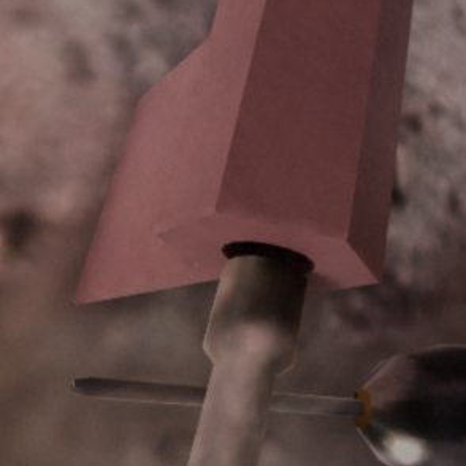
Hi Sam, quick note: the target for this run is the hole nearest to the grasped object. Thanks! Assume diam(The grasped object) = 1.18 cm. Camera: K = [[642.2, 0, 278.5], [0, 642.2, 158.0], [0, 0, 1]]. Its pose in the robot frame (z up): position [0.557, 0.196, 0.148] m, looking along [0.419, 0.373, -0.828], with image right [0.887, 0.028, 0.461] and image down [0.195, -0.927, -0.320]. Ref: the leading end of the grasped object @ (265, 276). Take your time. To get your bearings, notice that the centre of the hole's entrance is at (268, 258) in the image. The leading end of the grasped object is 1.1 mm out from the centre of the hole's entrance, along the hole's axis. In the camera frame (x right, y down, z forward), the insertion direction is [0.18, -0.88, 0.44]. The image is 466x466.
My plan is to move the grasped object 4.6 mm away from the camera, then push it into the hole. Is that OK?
No. That move goes the wrong way. Tilt the grasped object's back end 9° away from the camera, pivoting on its leading end. Move the grasped object 4.6 mm toward the camera. Then slide it straight in.
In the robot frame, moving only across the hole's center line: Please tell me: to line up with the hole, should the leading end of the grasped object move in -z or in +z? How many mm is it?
+z, 4.2 mm
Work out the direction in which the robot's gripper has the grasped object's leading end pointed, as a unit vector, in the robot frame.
[0.25, 0.96, -0.13]
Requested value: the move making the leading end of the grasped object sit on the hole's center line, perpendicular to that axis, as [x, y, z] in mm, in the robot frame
[-2.0, 0.3, 4.2]
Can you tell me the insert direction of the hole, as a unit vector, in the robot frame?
[0.17, 0.99, 0.00]
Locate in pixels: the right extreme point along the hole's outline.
(315, 268)
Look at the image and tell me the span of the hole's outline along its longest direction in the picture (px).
96 px
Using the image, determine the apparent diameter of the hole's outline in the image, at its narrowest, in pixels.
29 px
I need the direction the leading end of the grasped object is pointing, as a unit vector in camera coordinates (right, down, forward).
[0.19, -0.80, 0.57]
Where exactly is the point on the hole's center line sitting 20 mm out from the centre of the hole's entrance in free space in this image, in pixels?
(236, 418)
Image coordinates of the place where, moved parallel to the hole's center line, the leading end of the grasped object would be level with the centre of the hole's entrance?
(267, 268)
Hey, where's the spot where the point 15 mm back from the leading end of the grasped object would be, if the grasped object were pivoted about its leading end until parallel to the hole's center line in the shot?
(243, 389)
